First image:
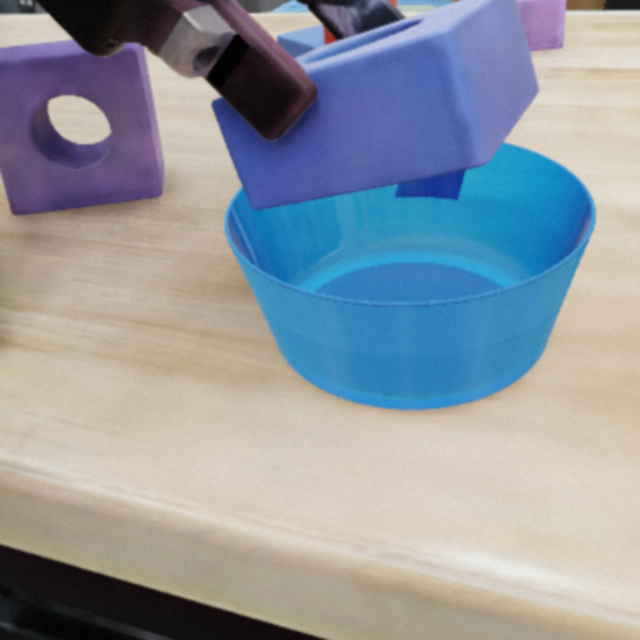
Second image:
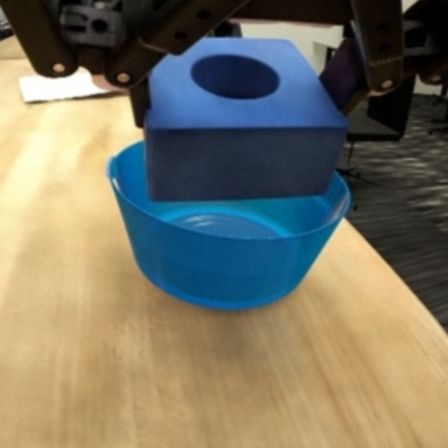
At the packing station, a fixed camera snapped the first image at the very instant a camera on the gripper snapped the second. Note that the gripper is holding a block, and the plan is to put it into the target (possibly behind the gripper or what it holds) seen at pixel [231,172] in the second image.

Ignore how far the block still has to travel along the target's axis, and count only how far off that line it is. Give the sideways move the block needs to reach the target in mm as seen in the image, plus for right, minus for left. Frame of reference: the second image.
+4.7 mm

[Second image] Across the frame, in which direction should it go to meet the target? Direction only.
right

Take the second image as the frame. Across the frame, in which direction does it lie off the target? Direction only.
left

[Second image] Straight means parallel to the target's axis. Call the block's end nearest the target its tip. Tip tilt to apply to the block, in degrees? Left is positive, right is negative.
-2°

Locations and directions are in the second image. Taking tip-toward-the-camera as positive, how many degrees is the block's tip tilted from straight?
-18 degrees

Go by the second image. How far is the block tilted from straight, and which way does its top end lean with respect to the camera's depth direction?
18 degrees, top end toward the camera

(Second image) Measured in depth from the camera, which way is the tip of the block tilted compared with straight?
Away from the camera

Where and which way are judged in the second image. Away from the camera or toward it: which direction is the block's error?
Toward the camera.

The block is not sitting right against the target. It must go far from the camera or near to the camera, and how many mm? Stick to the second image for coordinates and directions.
Far from the camera, by 2.9 mm.
